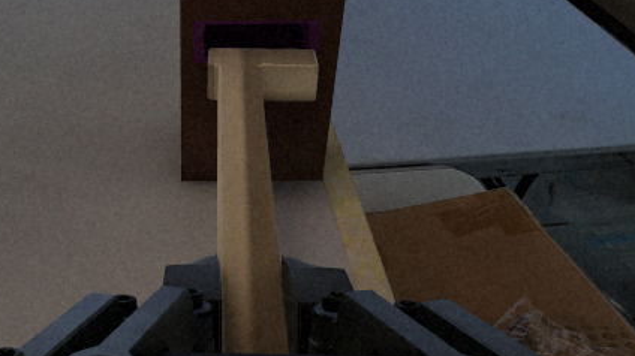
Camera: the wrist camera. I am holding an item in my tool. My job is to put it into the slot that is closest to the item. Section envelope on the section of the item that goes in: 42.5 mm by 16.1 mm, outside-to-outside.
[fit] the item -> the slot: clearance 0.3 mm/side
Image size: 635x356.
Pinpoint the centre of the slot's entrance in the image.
(256, 41)
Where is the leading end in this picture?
(260, 65)
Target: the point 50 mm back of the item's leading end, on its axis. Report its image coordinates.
(266, 125)
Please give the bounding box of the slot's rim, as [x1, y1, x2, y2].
[203, 23, 310, 59]
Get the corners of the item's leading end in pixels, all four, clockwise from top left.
(208, 47), (315, 48), (312, 84), (207, 83)
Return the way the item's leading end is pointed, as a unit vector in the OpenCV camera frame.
[0.05, -0.51, 0.86]
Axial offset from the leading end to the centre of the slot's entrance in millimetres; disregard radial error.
13.4 mm
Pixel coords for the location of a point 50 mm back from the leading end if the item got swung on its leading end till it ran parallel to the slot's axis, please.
(271, 140)
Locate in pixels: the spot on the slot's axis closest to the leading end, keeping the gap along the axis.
(258, 58)
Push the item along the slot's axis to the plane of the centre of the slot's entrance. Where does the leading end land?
(258, 48)
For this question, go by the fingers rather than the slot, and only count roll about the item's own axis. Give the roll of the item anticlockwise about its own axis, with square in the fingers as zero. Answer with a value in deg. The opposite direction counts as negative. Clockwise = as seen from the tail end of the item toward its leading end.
0
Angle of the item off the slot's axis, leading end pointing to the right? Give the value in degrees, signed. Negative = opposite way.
1
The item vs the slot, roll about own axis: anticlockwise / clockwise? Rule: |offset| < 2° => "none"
none
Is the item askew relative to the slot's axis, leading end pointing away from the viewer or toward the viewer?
Away
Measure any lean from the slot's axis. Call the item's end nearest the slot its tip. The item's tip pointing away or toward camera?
away
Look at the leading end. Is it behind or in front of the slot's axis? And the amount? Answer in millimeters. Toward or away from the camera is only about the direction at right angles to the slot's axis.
Behind, 3.4 mm
